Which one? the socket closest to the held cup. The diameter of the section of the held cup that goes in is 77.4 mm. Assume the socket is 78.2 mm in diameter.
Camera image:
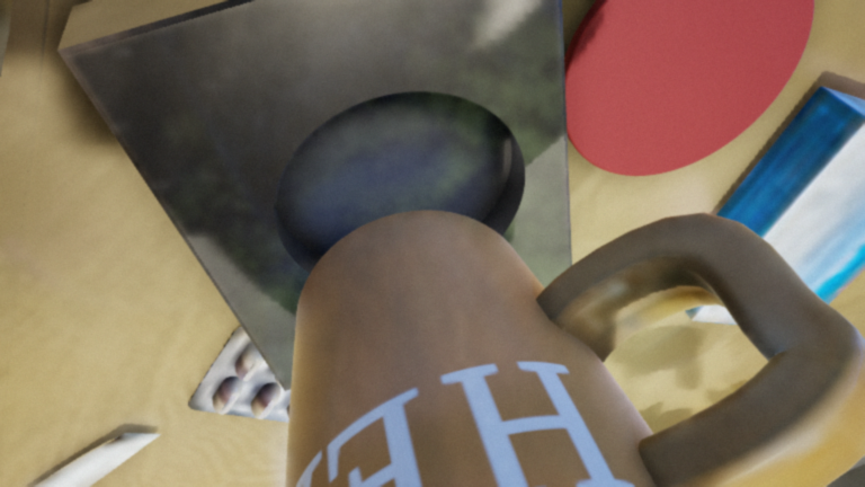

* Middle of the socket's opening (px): [404, 204]
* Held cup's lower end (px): [413, 306]
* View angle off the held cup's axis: 40°
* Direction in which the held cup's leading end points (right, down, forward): [-0.21, -0.53, 0.82]
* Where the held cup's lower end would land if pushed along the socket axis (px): [405, 278]
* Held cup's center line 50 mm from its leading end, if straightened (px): [453, 441]
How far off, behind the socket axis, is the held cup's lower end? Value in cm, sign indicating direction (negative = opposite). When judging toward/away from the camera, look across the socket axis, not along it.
3.24
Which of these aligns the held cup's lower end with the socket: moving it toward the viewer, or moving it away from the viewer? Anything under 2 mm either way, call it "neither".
Toward
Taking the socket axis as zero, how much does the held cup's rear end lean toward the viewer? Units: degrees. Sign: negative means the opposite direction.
11
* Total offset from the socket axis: 3.32 cm
